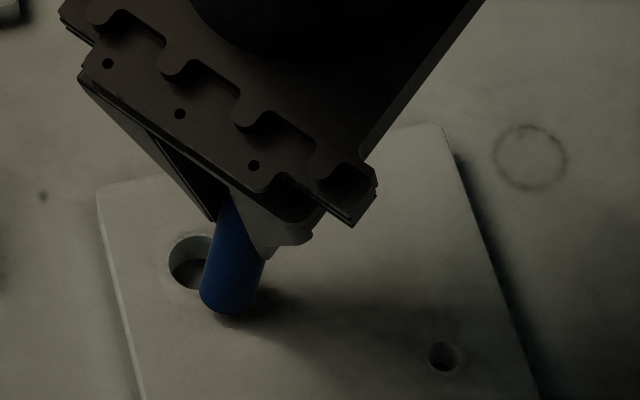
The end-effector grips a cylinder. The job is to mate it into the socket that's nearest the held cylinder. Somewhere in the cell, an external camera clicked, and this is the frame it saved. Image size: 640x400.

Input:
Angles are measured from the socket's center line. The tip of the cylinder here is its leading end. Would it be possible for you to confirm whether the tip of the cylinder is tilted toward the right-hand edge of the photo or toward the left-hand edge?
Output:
It is tilted toward the left-hand edge.
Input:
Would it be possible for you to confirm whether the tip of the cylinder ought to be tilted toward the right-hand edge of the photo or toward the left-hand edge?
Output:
It ought to be tilted toward the right-hand edge.
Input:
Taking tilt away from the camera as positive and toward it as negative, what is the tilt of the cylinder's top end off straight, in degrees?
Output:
+9°
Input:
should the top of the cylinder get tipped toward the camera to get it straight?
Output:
yes
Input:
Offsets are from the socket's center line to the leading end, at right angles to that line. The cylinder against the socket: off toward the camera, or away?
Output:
toward the camera
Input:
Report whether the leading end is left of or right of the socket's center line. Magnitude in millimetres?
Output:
right, 8.0 mm
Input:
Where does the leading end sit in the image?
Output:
(226, 292)
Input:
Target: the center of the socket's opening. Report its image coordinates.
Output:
(199, 262)
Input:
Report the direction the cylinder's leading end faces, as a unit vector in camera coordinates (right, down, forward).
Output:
[-0.21, 0.61, 0.76]
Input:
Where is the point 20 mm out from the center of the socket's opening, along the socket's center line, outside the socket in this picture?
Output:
(200, 228)
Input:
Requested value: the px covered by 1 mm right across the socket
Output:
3.5
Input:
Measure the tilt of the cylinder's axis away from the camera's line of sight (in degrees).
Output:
37°
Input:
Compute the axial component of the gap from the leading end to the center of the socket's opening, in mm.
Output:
3.4 mm
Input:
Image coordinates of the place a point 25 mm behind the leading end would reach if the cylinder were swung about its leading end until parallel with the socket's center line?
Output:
(229, 250)
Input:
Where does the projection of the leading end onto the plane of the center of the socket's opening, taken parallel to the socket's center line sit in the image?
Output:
(225, 298)
